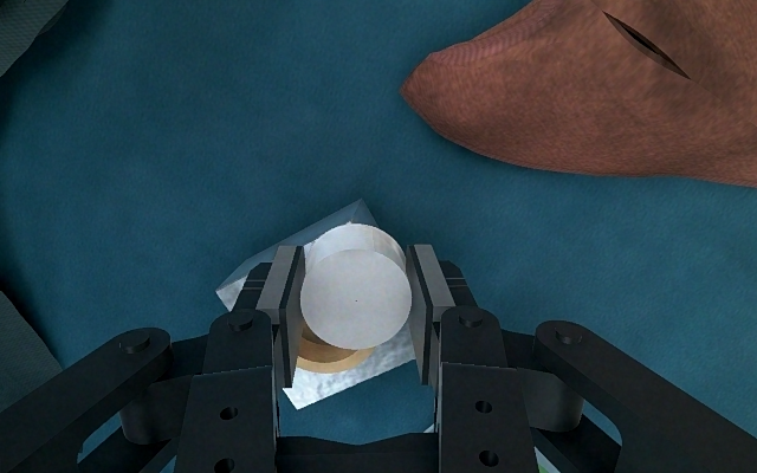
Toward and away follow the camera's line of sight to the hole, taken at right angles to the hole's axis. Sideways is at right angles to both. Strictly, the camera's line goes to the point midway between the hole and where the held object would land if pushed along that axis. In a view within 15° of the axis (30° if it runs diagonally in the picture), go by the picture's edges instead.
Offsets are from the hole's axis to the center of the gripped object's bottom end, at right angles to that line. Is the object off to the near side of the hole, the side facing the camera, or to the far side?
near
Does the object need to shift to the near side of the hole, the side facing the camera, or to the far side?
far
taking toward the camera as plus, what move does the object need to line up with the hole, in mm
-20.2 mm
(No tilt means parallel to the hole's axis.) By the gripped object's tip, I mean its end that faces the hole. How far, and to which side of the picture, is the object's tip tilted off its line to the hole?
6.5° to the left
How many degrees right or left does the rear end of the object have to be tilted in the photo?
6.5° left.
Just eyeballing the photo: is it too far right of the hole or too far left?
It's too far right.
